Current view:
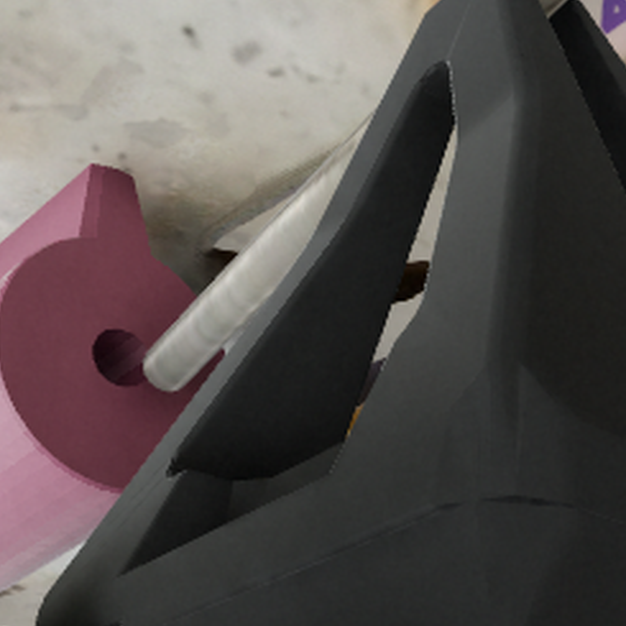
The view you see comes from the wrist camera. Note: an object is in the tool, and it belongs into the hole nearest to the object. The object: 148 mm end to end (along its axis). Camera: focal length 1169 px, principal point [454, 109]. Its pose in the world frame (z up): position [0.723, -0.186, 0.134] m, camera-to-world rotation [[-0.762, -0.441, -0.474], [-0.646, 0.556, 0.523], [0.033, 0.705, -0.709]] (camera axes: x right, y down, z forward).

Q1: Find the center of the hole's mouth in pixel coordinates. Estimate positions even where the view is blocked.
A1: [122, 357]

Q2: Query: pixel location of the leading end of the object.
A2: [160, 373]

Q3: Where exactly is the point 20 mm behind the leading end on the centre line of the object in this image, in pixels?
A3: [232, 304]

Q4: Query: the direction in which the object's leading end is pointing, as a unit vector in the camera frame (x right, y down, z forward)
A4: [-0.63, 0.61, 0.48]

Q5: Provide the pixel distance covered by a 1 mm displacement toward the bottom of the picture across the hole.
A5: 6.7

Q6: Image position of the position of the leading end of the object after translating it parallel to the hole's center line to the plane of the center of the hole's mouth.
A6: [158, 375]

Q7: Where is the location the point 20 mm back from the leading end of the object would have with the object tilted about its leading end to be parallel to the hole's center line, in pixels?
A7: [242, 317]

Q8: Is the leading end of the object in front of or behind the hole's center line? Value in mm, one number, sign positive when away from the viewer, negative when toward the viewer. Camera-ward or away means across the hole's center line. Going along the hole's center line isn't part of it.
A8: +4

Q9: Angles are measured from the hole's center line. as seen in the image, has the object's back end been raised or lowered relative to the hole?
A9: it's been raised.

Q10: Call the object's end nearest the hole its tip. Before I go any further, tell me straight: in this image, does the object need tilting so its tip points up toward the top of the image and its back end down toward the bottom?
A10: Yes

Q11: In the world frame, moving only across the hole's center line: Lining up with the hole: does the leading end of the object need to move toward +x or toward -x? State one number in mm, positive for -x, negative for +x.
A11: -7

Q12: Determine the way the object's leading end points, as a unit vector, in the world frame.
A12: [-0.01, 1.00, 0.07]

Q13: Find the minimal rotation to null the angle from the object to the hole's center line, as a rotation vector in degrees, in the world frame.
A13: [-4, 0, -6]

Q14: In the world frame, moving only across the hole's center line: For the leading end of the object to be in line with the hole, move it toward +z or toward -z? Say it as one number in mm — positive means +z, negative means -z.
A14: 0
